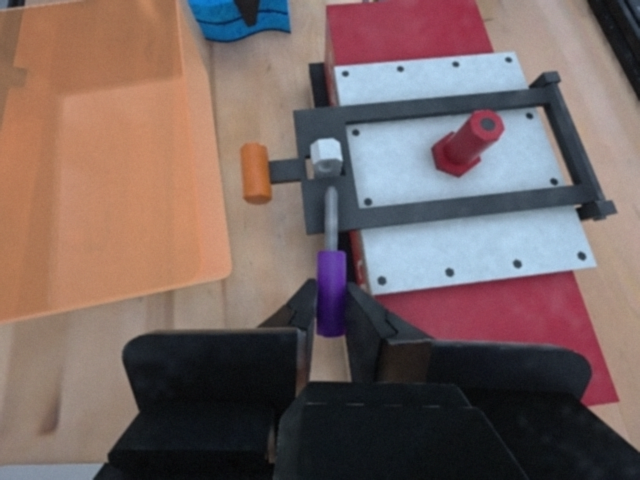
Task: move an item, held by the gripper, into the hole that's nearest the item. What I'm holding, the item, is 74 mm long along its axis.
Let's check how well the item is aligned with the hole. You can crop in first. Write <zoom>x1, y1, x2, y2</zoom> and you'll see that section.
<zoom>280, 140, 390, 250</zoom>
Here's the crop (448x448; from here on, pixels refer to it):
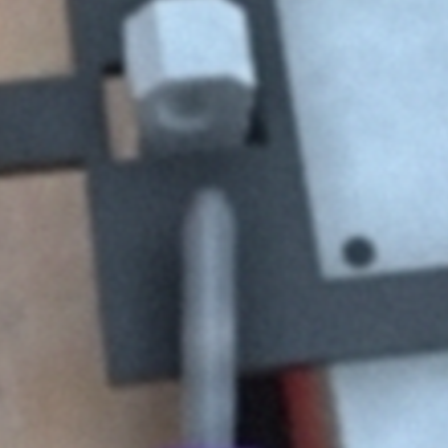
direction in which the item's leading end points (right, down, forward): [0.01, -0.99, 0.13]
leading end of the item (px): (209, 191)
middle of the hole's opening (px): (193, 110)
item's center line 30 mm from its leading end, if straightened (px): (241, 417)
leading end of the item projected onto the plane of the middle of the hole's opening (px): (196, 96)
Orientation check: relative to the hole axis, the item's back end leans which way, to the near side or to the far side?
far side
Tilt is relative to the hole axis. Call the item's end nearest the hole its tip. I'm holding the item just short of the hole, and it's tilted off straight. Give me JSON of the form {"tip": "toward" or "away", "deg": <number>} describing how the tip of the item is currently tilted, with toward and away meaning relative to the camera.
{"tip": "toward", "deg": 3}
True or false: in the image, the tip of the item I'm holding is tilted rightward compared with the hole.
True
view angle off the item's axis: 69°
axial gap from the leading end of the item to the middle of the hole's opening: 13.6 mm
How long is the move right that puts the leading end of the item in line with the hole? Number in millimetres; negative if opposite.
-0.6
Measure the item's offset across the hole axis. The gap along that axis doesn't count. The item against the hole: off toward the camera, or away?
toward the camera
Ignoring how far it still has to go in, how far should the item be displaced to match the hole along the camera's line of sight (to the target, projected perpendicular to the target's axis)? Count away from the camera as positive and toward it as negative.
+3.4 mm
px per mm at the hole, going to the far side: 3.8
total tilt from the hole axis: 9°
